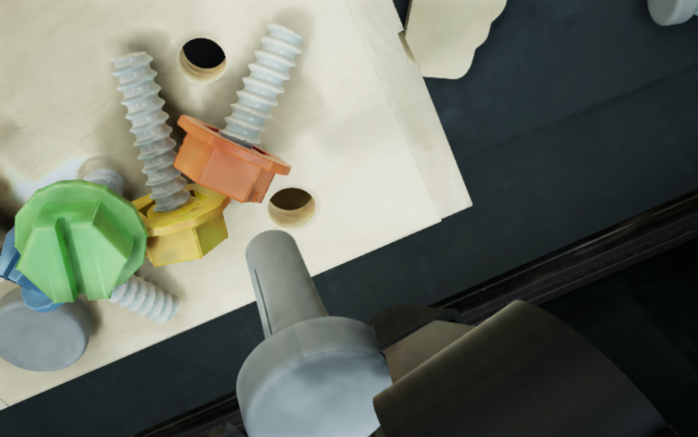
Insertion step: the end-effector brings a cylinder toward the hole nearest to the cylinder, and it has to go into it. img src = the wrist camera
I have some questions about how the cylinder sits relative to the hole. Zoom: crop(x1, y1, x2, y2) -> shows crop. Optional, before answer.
crop(110, 97, 450, 437)
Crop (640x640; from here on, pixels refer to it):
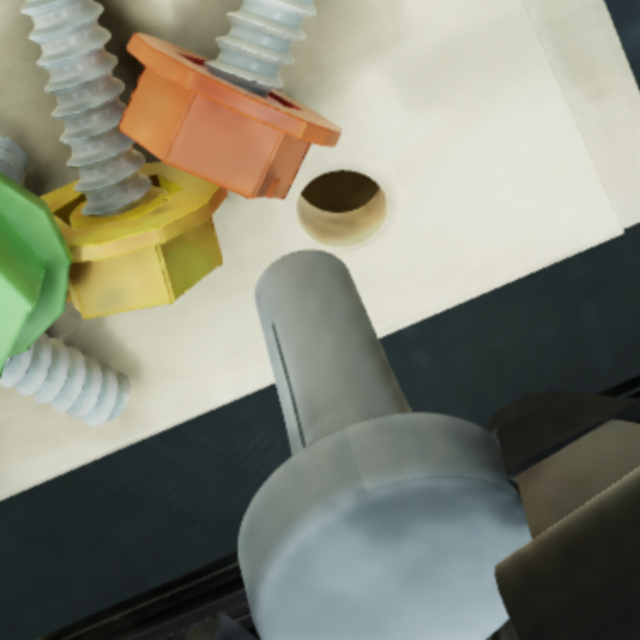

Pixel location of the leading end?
[303, 289]

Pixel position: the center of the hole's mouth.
[342, 209]

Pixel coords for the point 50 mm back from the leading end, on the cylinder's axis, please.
[393, 554]

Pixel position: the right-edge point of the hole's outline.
[387, 206]

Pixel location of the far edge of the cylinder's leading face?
[306, 327]

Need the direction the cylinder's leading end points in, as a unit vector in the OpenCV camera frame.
[-0.29, -0.54, 0.79]

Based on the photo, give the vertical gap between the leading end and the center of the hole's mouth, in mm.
42.1 mm

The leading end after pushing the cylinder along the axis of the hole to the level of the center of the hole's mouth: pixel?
[297, 143]

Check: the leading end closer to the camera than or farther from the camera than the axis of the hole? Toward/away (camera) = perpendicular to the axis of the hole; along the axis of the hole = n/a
Closer

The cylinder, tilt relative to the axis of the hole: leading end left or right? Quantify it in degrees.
Left, 10°

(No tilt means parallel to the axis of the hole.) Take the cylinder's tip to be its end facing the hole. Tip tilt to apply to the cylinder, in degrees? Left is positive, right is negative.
-10°

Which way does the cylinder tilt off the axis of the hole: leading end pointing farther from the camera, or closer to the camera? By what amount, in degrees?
Closer, 1°

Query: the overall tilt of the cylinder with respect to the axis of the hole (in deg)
10°
